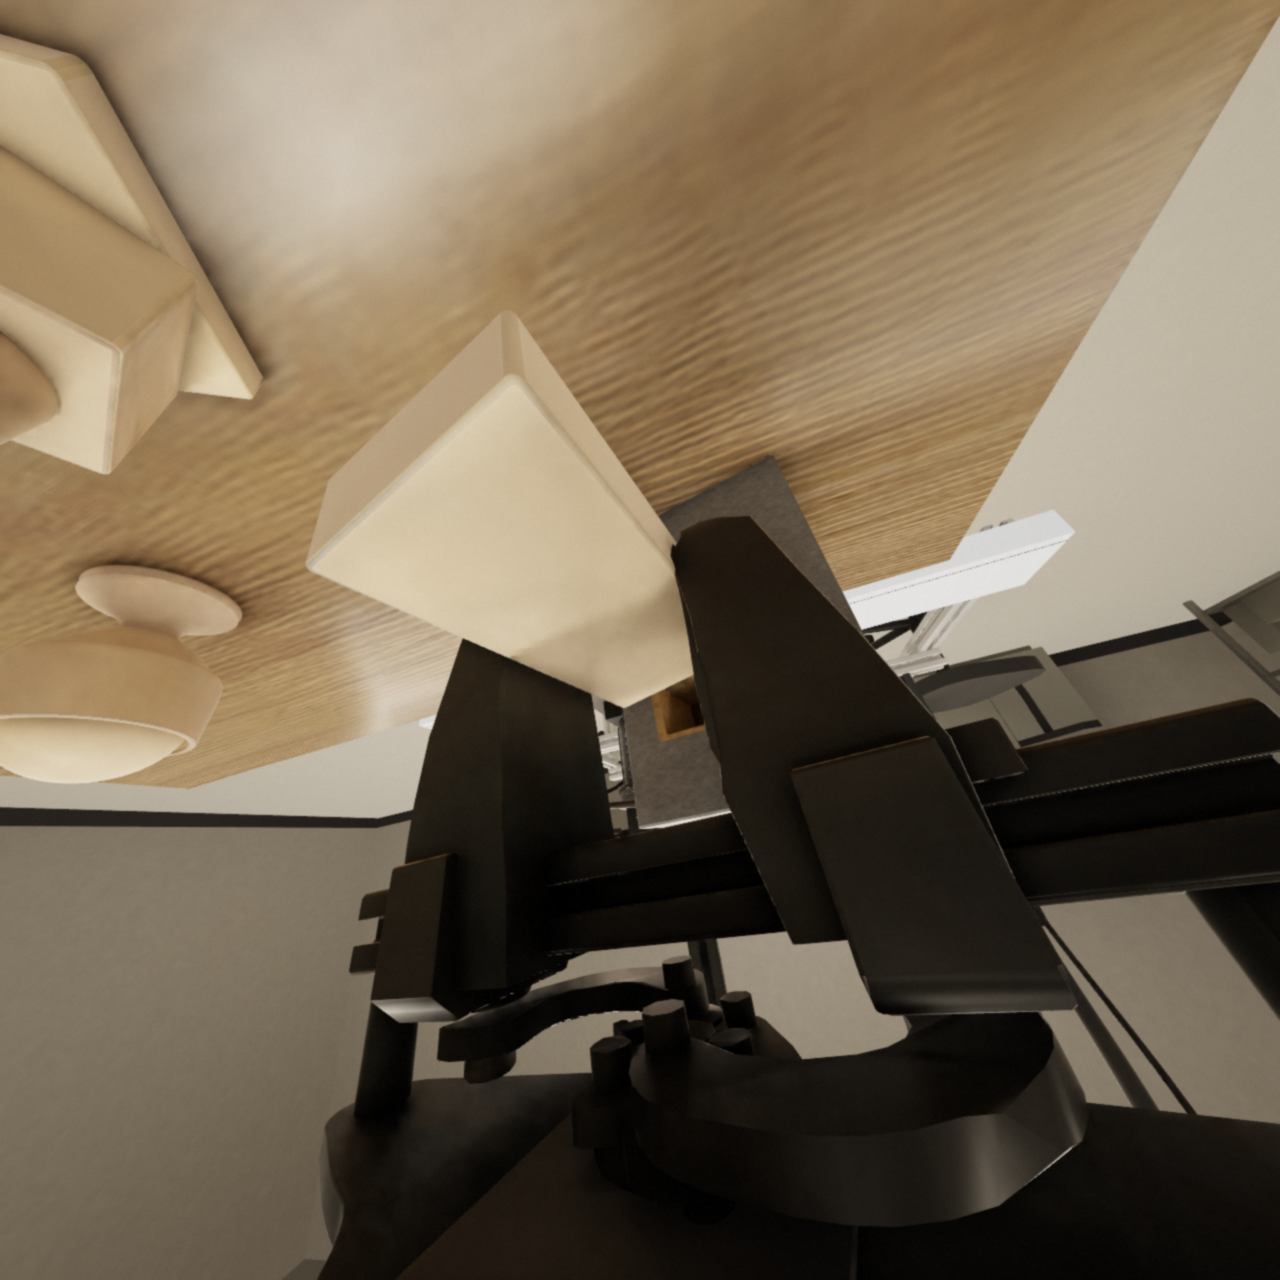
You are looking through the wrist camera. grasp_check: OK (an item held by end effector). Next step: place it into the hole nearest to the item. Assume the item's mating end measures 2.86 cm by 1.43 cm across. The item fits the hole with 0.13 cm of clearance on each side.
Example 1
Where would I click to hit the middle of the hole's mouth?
[707, 694]
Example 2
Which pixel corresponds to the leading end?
[670, 655]
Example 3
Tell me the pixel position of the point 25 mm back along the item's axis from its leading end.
[608, 605]
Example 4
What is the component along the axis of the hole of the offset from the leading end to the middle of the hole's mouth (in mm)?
36
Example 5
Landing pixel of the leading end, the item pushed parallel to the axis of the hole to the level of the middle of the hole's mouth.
[722, 696]
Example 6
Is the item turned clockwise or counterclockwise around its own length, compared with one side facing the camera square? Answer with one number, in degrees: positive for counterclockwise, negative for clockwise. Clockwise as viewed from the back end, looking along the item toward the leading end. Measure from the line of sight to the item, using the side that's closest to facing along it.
-27
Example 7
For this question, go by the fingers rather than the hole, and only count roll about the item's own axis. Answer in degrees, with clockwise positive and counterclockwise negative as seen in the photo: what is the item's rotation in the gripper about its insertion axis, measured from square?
-7°
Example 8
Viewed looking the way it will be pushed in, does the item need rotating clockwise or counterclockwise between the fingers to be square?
clockwise
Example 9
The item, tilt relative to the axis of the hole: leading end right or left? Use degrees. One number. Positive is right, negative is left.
0
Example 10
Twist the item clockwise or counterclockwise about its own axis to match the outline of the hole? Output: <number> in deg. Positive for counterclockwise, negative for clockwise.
-8
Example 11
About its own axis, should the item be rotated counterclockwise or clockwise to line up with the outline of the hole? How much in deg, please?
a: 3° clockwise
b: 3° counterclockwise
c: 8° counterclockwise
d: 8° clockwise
d
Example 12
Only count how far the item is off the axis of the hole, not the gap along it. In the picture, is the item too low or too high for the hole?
It's too low in the picture.
